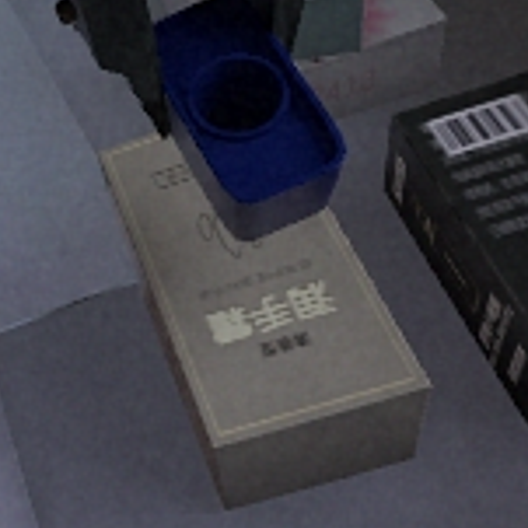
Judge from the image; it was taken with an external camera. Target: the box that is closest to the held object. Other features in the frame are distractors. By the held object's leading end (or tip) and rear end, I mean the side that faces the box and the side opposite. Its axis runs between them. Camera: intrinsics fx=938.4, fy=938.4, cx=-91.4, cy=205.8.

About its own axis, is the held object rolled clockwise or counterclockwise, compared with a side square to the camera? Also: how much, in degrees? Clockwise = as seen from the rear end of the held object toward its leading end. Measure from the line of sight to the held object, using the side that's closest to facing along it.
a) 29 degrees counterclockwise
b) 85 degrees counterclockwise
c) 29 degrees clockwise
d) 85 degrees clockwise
a

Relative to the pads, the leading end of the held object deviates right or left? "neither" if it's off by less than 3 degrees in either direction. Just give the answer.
neither

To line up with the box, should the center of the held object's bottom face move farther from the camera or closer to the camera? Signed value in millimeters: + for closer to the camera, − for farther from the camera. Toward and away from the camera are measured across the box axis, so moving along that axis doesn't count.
4

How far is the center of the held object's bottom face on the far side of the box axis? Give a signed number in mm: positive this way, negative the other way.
4

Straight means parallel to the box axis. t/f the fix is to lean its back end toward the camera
false

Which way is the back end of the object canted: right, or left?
It's canted right.

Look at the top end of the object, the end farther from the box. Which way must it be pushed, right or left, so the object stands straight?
Left

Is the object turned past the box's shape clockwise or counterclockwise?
counterclockwise

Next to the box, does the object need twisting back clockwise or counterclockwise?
clockwise
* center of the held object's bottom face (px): [235, 146]
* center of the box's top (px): [241, 250]
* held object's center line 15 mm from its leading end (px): [236, 114]
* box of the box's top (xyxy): [97, 93, 431, 445]
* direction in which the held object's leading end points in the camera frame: [0.28, 0.41, 0.87]
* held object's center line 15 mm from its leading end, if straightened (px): [231, 103]
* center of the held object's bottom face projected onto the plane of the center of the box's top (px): [243, 236]
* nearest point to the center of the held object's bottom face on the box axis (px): [232, 161]
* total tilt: 11 degrees
